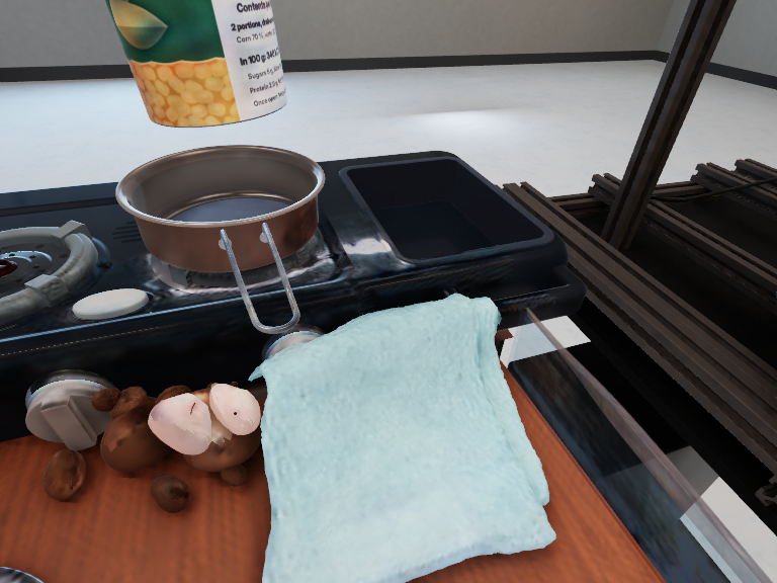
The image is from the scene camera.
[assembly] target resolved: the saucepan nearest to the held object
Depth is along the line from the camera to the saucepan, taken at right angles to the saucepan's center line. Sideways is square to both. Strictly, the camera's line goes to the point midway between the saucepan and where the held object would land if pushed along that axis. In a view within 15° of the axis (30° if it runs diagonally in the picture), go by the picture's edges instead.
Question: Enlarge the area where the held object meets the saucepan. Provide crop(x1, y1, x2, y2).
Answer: crop(0, 0, 410, 410)
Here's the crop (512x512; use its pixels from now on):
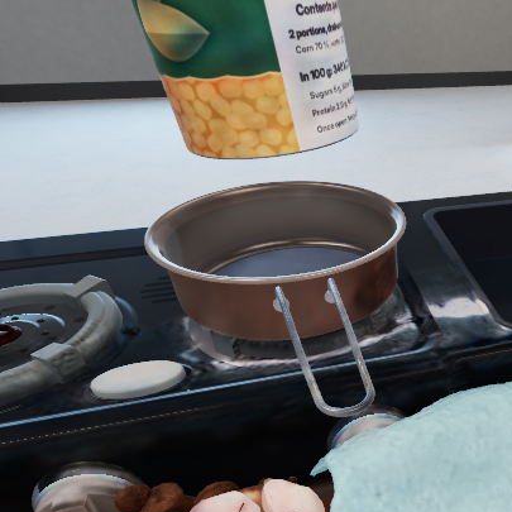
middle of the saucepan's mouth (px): (283, 222)
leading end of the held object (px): (276, 134)
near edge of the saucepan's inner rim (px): (293, 275)
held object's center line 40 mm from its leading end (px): (244, 14)
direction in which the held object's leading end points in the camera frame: [0.04, 0.80, 0.60]
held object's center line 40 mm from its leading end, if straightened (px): (253, 14)
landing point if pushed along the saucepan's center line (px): (289, 204)
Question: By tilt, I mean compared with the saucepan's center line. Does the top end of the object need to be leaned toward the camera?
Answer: Yes
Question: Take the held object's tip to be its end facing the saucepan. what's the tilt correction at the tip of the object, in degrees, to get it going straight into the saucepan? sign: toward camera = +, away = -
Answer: -2°
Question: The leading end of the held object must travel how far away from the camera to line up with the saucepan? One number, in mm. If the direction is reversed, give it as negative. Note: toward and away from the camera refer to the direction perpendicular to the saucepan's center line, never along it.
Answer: -19
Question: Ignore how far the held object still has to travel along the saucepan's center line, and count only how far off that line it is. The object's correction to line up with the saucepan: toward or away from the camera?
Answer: Toward
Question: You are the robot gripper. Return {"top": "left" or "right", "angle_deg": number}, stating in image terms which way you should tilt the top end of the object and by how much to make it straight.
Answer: {"top": "right", "angle_deg": 4}
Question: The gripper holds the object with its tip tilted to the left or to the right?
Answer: The tip is tilted to the right.
